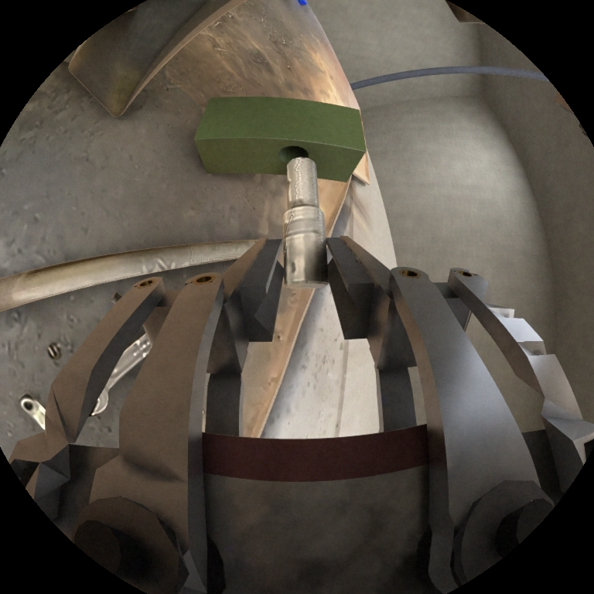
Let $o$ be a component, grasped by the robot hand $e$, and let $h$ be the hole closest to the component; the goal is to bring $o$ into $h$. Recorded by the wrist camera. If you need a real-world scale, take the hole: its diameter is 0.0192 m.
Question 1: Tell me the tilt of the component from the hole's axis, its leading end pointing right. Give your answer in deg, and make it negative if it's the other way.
-4
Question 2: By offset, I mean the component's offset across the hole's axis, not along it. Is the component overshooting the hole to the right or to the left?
right
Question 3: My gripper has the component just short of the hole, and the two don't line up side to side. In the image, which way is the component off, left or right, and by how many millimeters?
Right, 5 mm
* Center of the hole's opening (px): [293, 155]
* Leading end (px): [301, 165]
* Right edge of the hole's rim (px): [308, 156]
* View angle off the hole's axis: 50 deg
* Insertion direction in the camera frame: [0.03, -1.00, 0.08]
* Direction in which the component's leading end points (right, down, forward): [-0.03, -1.00, 0.09]
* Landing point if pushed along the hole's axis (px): [301, 155]
